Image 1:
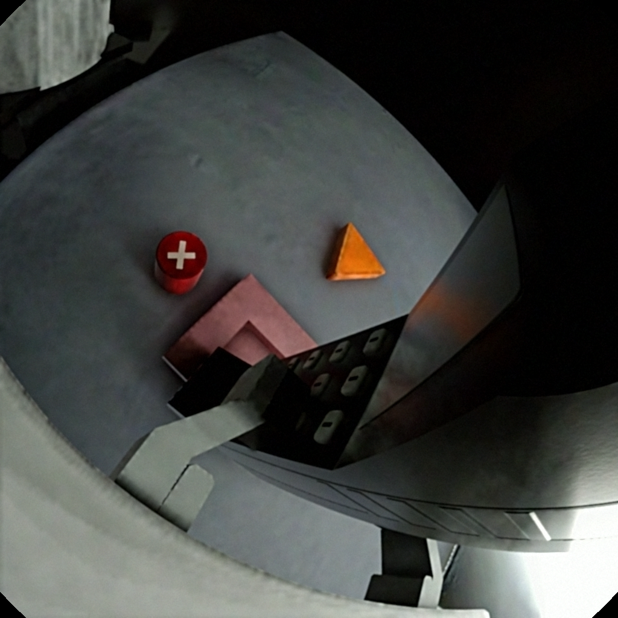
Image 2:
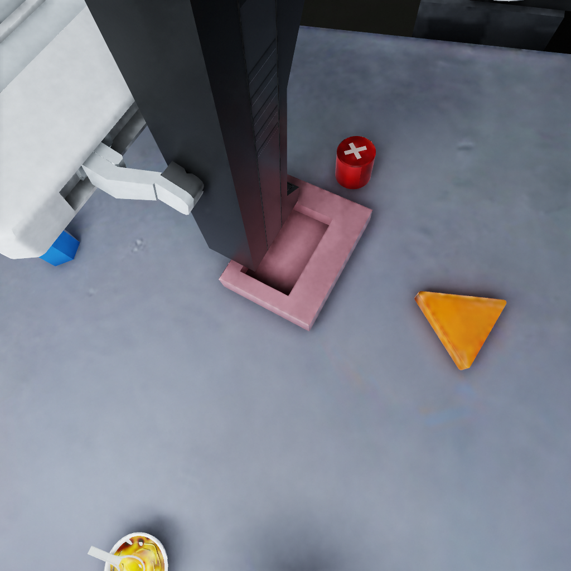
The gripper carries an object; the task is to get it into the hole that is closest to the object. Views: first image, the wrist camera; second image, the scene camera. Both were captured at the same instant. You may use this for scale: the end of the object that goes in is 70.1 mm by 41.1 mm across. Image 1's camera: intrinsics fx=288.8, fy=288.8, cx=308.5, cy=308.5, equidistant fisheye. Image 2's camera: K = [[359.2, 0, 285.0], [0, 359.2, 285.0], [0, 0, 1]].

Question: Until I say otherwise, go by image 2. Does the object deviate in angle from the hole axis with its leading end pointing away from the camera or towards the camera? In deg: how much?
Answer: Away, 3.0°
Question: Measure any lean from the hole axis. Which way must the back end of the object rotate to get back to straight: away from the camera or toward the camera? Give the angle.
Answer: Away from the camera, 3.0°
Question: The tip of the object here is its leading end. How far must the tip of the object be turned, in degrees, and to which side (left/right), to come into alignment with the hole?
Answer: 4.5 degrees, right
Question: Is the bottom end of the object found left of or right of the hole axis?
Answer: Left
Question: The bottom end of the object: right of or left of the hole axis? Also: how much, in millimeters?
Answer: Left, 20 mm
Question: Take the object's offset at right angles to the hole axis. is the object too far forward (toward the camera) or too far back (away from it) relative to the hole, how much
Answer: too far back, 24 mm
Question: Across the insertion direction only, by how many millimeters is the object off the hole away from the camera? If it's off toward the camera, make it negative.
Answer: +24 mm
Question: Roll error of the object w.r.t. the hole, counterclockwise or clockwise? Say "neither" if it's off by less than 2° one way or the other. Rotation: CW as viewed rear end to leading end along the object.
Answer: neither
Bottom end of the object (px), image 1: (234, 418)
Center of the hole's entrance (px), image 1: (267, 383)
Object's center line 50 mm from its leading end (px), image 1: (270, 420)
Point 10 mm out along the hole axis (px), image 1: (273, 383)
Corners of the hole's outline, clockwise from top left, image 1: (248, 319), (322, 393), (286, 443), (202, 368)
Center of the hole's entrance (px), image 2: (287, 244)
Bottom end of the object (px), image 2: (254, 223)
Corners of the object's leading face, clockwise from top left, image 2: (254, 179), (298, 200), (255, 271), (208, 247)
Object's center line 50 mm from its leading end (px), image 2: (248, 188)
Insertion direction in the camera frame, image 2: [0.09, 0.33, 0.94]
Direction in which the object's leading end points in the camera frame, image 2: [0.00, 0.30, 0.95]
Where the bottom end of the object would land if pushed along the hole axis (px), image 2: (255, 225)
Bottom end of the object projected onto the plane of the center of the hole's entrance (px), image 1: (232, 417)
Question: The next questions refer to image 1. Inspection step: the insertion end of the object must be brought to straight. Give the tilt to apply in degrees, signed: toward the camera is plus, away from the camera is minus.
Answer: -2.1°
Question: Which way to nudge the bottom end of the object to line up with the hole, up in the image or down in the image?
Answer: Up
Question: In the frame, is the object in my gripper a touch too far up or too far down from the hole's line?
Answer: down
